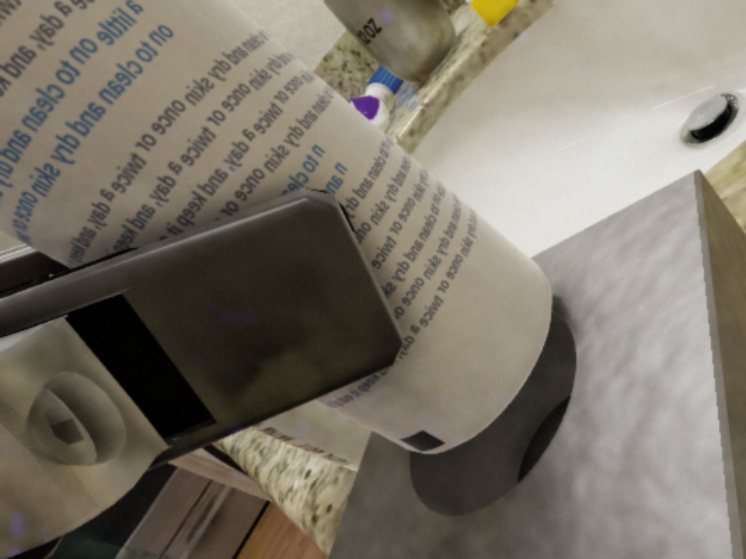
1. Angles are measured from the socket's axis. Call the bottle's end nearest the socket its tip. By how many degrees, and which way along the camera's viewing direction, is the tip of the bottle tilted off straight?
5° toward the camera
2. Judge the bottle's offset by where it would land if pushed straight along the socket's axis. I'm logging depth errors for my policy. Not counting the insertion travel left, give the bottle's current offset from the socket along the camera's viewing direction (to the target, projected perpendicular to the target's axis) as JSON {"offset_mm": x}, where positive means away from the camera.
{"offset_mm": 3.9}
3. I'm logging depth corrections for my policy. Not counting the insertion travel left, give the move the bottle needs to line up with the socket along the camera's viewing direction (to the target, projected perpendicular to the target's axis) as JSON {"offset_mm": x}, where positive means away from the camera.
{"offset_mm": -3.9}
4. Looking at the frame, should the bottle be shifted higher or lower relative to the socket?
Lower
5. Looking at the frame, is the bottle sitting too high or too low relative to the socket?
Too high
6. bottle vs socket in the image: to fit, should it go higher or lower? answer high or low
low
